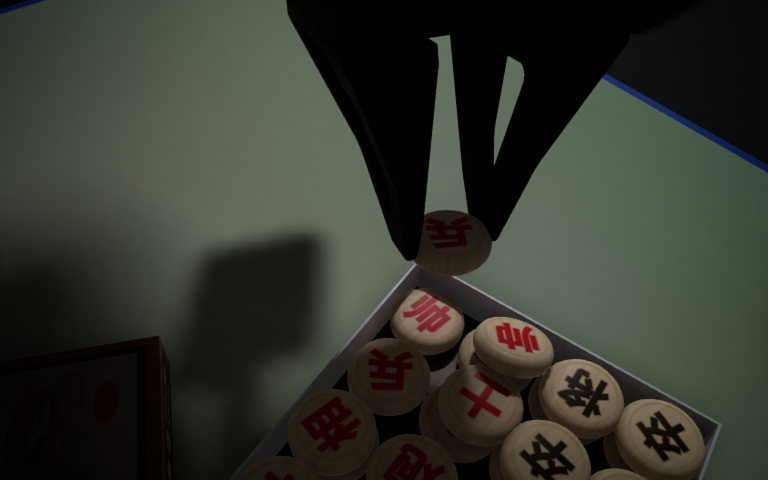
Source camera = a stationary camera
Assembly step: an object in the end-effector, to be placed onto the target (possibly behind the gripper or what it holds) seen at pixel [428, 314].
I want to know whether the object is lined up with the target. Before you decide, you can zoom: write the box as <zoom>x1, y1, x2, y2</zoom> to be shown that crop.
<zoom>350, 160, 570, 380</zoom>
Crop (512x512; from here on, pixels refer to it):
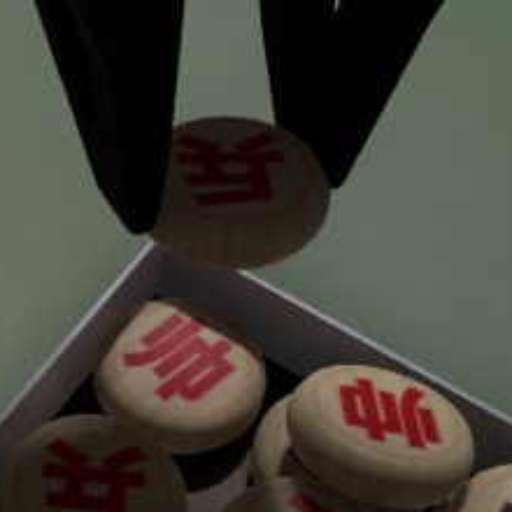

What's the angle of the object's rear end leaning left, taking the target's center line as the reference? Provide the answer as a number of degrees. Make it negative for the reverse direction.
5

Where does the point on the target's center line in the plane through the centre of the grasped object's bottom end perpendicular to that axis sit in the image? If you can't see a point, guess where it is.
(209, 213)

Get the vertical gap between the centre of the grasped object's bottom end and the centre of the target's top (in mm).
35.1

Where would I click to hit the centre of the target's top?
(182, 359)

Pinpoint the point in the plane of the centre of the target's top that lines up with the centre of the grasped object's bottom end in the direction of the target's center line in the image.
(198, 359)

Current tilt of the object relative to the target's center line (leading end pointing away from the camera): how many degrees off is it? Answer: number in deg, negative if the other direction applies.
-8

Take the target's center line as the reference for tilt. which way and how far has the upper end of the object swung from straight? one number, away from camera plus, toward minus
+8°

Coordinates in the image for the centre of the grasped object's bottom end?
(227, 213)

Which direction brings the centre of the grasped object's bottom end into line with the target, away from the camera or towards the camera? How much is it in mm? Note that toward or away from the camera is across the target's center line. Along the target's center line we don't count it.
0.6 mm towards

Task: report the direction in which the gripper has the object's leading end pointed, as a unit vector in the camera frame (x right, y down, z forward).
[0.00, 0.76, 0.65]
